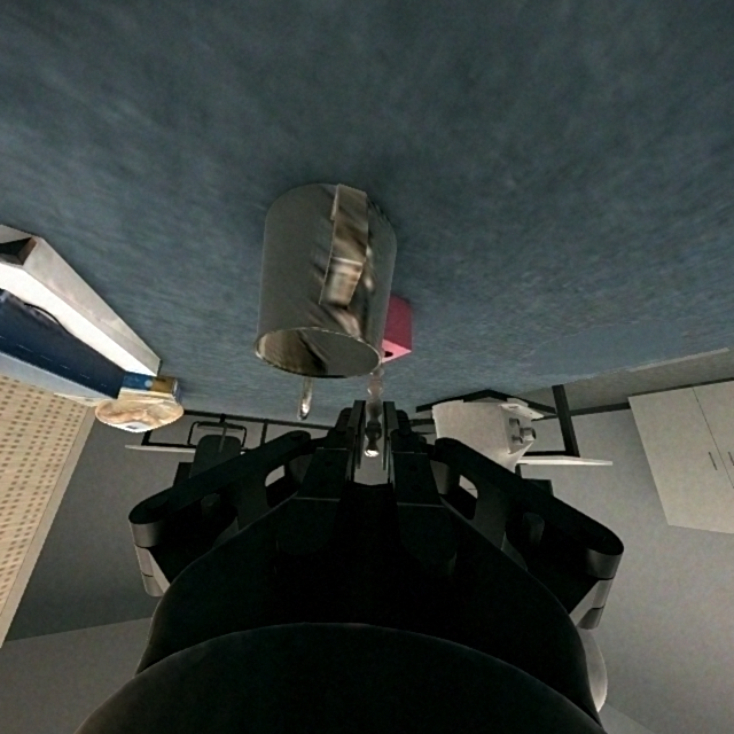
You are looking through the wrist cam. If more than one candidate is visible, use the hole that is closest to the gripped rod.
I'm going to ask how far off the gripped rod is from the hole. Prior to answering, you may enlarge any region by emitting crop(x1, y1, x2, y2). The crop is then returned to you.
crop(330, 310, 450, 430)
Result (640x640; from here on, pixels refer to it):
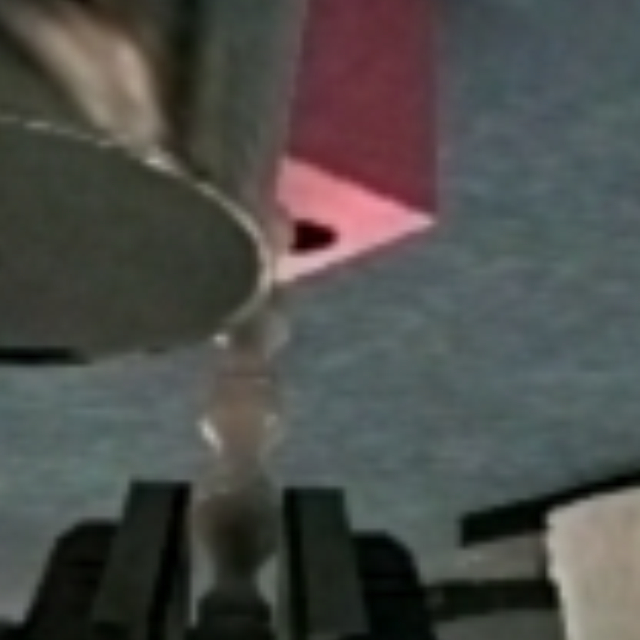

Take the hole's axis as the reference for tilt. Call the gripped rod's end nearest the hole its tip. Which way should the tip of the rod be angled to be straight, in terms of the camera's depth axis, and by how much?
Toward the camera, 19°

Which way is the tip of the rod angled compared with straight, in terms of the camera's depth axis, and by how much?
Away from the camera, 19°

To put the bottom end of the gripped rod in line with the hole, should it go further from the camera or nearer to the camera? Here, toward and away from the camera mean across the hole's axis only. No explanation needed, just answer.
Further
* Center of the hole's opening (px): (295, 237)
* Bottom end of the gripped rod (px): (255, 218)
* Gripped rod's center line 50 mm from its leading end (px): (237, 525)
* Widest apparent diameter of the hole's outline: 81 px
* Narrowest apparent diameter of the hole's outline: 32 px
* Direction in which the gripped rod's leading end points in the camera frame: [0.07, -0.77, 0.64]
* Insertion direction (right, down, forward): [0.04, -0.93, 0.36]
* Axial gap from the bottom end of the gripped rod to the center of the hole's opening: 2.0 mm
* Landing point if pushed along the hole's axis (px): (256, 205)
